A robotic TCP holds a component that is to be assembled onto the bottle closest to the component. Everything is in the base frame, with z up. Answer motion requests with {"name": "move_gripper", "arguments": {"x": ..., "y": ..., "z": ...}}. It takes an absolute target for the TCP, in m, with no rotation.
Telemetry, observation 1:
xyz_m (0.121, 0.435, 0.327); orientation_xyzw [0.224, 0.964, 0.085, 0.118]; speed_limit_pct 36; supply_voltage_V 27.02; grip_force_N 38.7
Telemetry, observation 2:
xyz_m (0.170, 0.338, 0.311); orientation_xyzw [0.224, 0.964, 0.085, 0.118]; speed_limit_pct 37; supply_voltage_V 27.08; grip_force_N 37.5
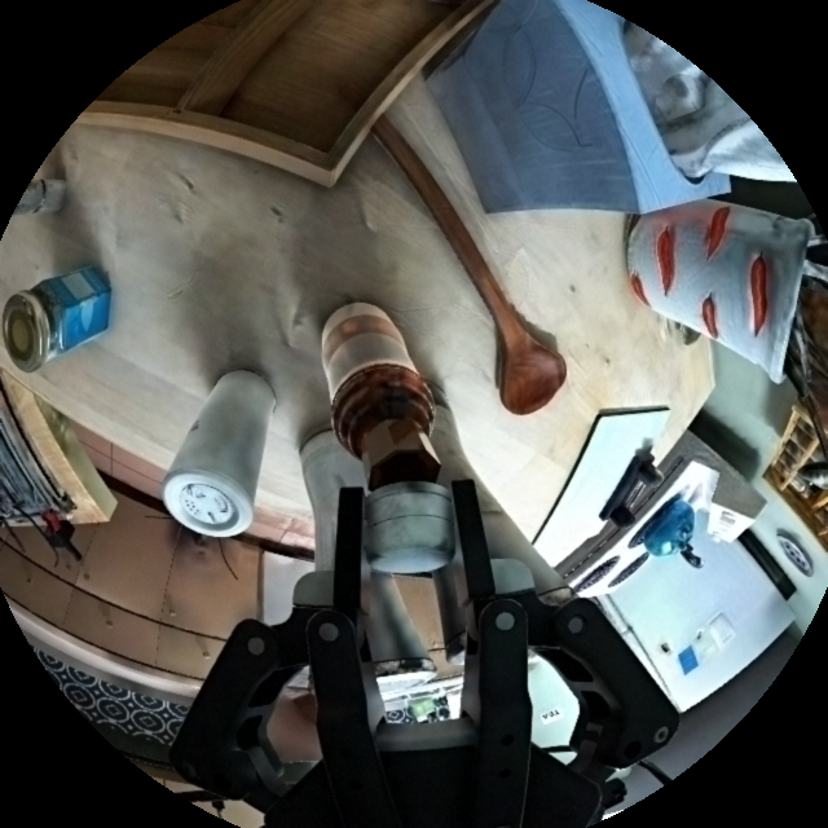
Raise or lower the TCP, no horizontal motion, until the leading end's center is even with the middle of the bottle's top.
{"name": "move_gripper", "arguments": {"x": 0.170, "y": 0.338, "z": 0.307}}

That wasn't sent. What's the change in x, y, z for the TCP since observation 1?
(0.049, -0.097, -0.016)

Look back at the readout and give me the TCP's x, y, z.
(0.170, 0.338, 0.311)
